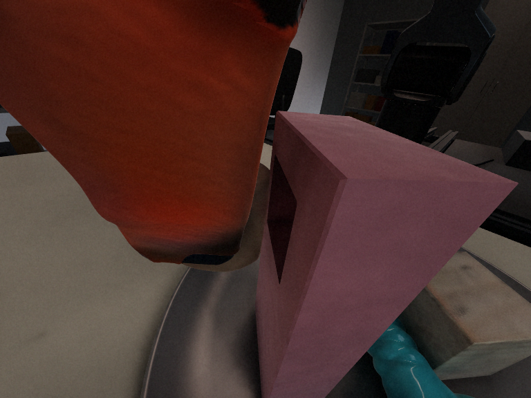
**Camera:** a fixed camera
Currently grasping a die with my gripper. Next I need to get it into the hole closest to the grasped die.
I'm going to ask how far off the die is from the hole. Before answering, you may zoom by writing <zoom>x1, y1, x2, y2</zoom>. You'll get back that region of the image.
<zoom>130, 110, 360, 340</zoom>
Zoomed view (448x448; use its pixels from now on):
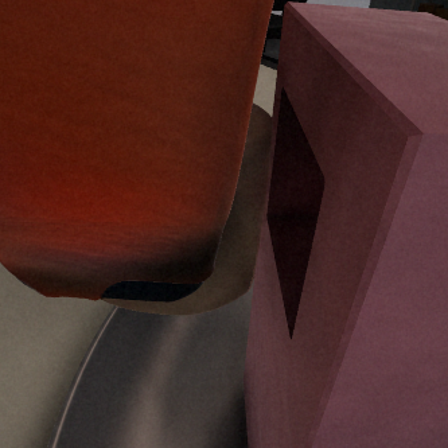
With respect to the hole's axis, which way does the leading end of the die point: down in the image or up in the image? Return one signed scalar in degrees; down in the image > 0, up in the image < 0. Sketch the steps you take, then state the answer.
Leading end at (262, 202)
10 mm back along its center line: (202, 194)
If it were straight, that would be at (200, 202)
The difference has a component of 7.9 px up in the image
At about 6.15 px/mm, that's 7.9 / 6.15 = 1.3 mm
Its rear end leans asin(1.3 / 10) = 7° that way, so its leading end points down in the image
Final answer: +7
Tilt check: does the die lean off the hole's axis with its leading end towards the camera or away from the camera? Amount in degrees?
towards, 6°
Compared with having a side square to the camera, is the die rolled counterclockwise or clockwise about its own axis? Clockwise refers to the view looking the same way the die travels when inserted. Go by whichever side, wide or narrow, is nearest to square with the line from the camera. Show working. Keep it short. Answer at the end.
Across its leading end, its midline runs from (253, 262) to (273, 126)
Square to the camera, that would run from (251, 286) to (272, 121)
So it's rolled about 35° clockwise
Final answer: clockwise
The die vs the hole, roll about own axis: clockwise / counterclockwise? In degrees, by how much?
counterclockwise, 1°
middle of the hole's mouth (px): (286, 204)
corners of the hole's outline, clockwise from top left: (282, 84), (326, 180), (291, 342), (266, 216)
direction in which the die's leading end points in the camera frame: [0.99, 0.13, 0.03]
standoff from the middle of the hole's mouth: 4.0 mm
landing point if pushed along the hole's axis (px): (286, 202)
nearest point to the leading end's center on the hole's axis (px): (262, 204)
